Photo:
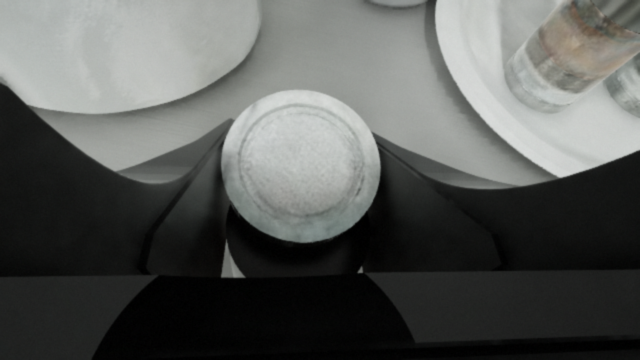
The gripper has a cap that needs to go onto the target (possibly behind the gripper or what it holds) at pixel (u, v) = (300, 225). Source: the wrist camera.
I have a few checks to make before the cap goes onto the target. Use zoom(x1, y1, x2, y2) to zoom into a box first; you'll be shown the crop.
zoom(80, 10, 430, 360)
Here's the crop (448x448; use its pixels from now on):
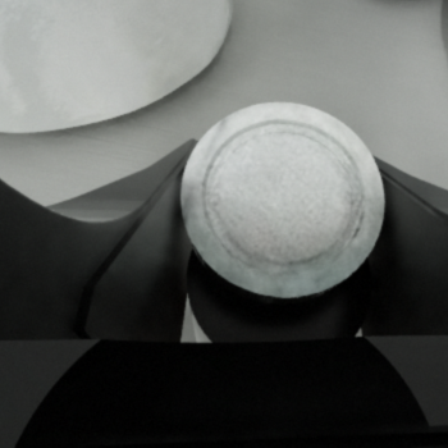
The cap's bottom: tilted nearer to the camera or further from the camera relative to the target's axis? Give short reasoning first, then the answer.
If it were straight, the cap would be seen about 26° from end-on
It's seen about 16° from end-on
Its rear end leans 26 - 16 = 10° nearer to the camera, so its bottom points further from the camera
=> Further
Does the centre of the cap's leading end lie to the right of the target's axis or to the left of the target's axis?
Left
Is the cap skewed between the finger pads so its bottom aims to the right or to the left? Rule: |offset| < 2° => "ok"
ok
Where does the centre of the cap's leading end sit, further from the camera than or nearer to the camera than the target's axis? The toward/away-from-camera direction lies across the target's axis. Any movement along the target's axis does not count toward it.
Further
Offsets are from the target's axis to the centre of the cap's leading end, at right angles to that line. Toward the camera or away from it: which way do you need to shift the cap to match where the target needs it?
Toward
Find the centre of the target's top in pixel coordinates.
x=281, y=275
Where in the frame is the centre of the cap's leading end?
x=279, y=211
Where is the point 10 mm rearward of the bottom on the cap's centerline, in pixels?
x=284, y=198
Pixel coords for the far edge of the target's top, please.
x=306, y=196
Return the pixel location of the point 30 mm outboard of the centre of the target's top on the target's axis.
x=304, y=218
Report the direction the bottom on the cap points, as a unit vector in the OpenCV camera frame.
[-0.14, 0.25, 0.96]
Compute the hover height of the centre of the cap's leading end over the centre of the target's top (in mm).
3.6 mm
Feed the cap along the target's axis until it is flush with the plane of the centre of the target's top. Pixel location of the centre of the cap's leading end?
x=277, y=218
